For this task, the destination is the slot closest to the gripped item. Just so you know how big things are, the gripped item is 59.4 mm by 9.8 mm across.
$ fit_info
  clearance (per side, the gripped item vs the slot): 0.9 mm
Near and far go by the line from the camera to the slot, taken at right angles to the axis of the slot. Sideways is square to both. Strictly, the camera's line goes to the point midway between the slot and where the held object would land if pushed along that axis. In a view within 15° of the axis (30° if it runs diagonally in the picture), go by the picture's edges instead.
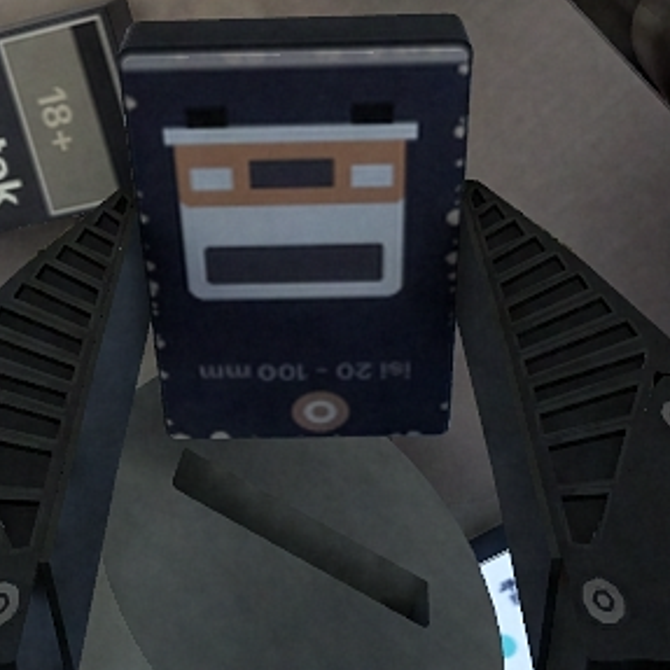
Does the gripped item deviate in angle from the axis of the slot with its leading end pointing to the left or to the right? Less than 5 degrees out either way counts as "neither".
Right
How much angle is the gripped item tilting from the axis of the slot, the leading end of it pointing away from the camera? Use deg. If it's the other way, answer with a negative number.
24
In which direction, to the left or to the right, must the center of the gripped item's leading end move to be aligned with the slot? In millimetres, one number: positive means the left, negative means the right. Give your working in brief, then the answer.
Leading end at (307, 419), slot at (301, 534)
Gap along the axis ≈ 25.9 mm
Pushed straight in, it lands at (256, 513)
Its miss has a component of 50.7 px to the left
Scale that way ≈ 4.92 px/mm
Offset = 50.7 / 4.92 = 10.3 mm
Final answer: -10.3
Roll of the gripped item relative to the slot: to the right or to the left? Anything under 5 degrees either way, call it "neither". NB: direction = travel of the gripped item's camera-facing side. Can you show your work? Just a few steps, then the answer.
Across its leading end, its midline runs from (170, 421) to (445, 417)
Matched to the slot, that would run from (176, 397) to (447, 442)
So it's rolled about 11° to the right
Final answer: Right
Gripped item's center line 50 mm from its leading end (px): (300, 237)
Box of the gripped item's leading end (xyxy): [167, 396, 449, 443]
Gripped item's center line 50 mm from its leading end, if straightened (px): (412, 224)
